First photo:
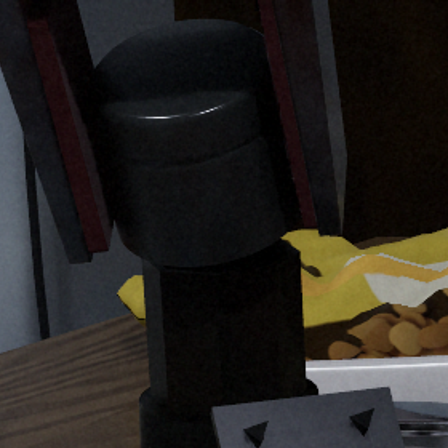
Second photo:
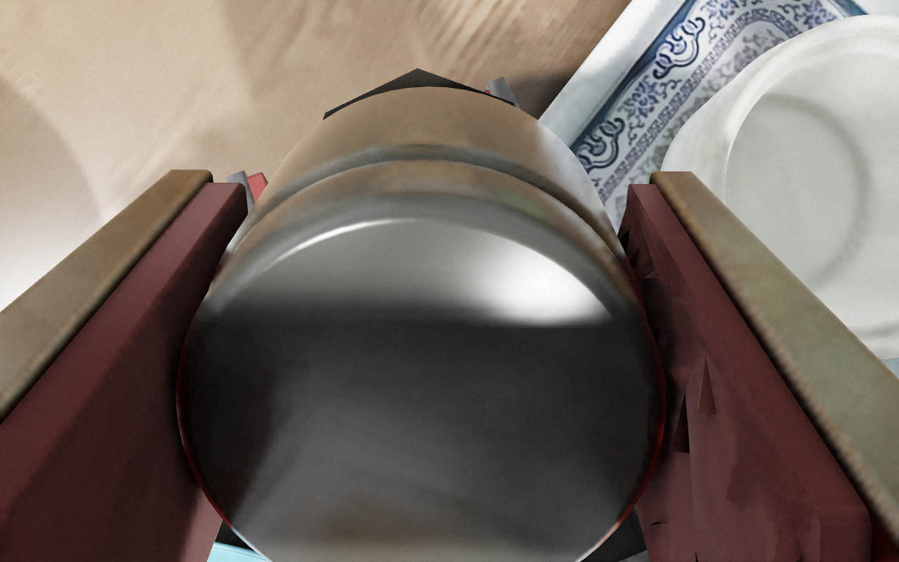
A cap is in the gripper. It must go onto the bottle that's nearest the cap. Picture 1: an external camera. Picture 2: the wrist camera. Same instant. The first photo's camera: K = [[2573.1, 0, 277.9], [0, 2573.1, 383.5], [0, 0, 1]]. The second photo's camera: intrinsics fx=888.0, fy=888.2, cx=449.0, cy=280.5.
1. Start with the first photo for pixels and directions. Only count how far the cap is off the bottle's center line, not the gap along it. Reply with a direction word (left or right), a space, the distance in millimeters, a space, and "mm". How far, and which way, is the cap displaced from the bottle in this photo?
left 1 mm
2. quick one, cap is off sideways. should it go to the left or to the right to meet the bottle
to the right
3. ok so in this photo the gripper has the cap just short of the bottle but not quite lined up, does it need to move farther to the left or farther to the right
farther to the right
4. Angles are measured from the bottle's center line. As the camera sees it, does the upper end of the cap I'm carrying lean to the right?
No
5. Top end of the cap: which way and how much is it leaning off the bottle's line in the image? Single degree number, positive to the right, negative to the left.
-8°
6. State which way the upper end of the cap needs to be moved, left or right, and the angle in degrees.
Right, 8 degrees
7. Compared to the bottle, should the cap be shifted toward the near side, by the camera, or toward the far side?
Toward the far side, 6 mm.
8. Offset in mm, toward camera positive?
6 mm
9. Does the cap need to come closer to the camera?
No.
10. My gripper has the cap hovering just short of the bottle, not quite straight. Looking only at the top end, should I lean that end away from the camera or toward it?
Away from the camera.
